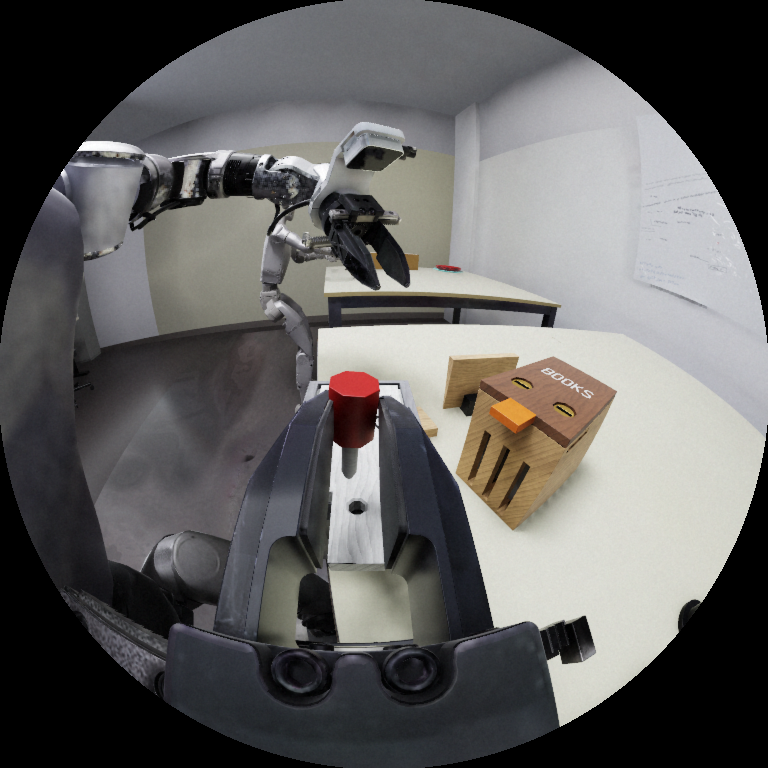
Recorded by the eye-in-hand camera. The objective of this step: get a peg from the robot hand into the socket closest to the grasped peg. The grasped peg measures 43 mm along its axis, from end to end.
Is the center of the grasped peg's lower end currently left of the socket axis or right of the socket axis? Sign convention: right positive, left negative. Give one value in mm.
-2.3
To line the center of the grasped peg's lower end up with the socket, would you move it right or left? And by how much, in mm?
Right, 2.3 mm
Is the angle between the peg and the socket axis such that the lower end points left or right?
Left
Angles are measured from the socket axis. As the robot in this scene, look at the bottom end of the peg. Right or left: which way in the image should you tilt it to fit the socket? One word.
right
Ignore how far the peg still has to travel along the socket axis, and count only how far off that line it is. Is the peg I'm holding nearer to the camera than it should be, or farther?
It's farther than it should be.
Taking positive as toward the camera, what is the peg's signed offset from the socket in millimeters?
-4.3 mm
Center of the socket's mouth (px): [356, 506]
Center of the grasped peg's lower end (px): [348, 476]
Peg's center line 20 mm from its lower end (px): [350, 439]
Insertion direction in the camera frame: [-0.03, 0.87, 0.50]
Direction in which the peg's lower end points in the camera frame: [-0.12, 0.86, 0.49]
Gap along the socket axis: 15.7 mm
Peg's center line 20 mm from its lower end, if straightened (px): [345, 439]
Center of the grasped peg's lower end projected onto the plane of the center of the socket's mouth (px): [350, 498]
